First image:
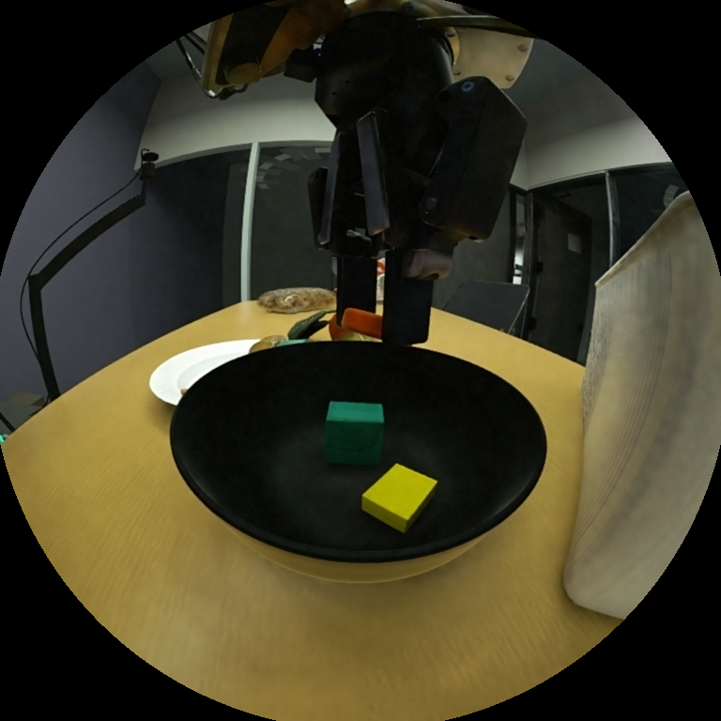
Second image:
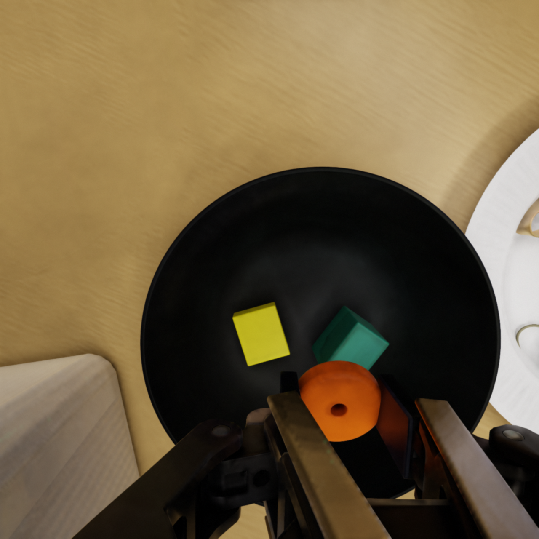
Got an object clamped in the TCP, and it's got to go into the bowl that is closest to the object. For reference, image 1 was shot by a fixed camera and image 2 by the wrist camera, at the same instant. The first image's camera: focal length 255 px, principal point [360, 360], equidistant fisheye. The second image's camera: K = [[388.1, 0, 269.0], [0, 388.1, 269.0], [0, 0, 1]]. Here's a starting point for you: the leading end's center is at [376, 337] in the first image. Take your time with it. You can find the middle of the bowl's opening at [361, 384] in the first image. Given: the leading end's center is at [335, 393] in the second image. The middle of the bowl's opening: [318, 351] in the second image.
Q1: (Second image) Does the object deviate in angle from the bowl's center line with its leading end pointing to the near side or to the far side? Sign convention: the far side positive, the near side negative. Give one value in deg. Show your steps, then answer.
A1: If it were straight, the object would be seen about 26° from end-on
It's seen about 42° from end-on
Its tail end leans 42 - 26 = 16° to the far side, so its leading end points to the near side
Answer: -16
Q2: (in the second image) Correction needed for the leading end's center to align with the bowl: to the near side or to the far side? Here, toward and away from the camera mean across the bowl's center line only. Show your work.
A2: The second image: leading end at [335, 393], bowl at [318, 351]
The first image: leading end at [376, 337], bowl at [361, 384]
Let g be the gap along the axis, d the offset away from the second image's camera, and s the offset to the right in the second image
s ≈ 1.0 mm
In the second image it looks 18.6 mm out along the axis: 0.34 g + 0.94 d - 0.01 s = 18.6
In the first image it looks 23.2 mm out along the axis: 0.91 g + 0.33 d + 0.24 s = 23.2
Solving: g = 20.8 mm, d = 12.3 mm
Answer: near side
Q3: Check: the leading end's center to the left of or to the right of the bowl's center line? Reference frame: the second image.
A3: right
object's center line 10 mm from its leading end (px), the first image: [382, 317]
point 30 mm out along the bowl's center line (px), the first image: [364, 321]
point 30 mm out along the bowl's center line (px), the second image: [327, 376]
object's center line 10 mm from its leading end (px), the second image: [339, 410]
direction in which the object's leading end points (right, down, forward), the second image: [0.01, -0.40, 0.92]
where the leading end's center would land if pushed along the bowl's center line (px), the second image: [328, 374]
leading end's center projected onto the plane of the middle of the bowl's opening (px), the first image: [374, 376]
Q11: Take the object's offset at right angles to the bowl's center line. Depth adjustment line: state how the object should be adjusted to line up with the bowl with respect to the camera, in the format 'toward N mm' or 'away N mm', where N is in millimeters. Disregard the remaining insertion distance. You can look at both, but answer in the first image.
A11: toward 10.8 mm
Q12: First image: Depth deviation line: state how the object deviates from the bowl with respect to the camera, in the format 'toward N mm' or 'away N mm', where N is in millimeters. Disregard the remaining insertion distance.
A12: away 10.8 mm
